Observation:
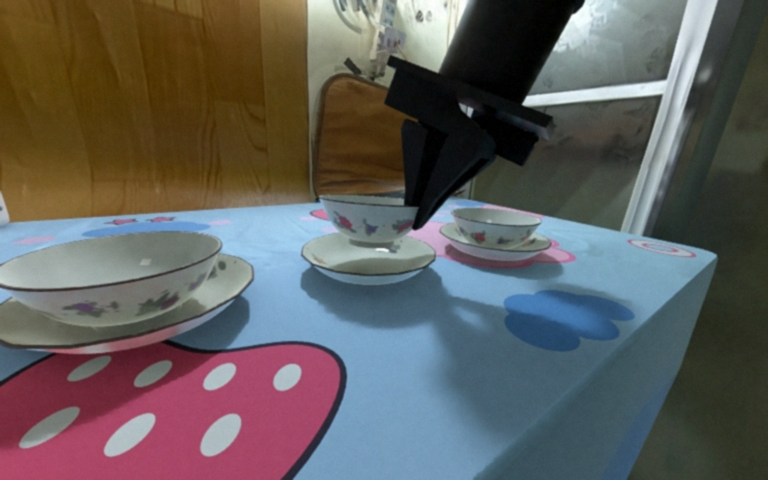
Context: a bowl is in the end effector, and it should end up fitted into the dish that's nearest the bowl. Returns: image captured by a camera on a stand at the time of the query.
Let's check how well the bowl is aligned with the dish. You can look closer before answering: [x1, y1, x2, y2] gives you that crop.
[260, 80, 520, 340]
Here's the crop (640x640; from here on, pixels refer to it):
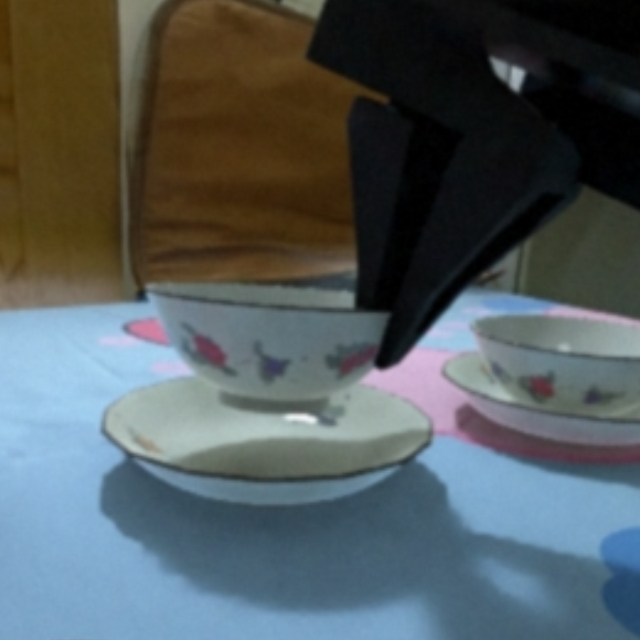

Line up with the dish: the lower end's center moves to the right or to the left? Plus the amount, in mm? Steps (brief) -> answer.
Lower end at [274, 401], dish at [269, 413]
Gap along the axis ≈ 5.4 mm
Pushed straight in, it lands at [273, 415]
Its miss has a component of 4.0 px to the right
Scale that way ≈ 2.84 px/mm
Offset = 4.0 / 2.84 = 1.4 mm
Answer: left, 1.4 mm

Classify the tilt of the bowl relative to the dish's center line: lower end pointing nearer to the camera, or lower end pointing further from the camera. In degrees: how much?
nearer, 5°
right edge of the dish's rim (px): [426, 418]
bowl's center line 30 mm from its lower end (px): [279, 315]
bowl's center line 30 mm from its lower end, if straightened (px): [276, 316]
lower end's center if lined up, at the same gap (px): [270, 399]
